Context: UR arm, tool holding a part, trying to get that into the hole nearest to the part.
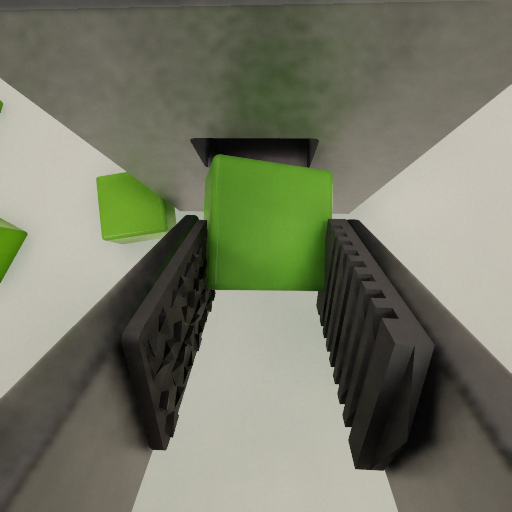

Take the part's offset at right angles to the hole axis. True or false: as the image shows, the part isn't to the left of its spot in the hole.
True
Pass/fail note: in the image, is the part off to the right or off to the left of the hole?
Off to the right
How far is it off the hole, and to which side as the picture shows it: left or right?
3.0 mm to the right
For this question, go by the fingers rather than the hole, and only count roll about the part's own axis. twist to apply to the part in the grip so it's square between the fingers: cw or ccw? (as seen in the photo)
ccw
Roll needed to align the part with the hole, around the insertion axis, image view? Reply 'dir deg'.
ccw 19
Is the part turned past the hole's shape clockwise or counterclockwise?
clockwise
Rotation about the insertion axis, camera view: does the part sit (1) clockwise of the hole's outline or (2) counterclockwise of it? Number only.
1
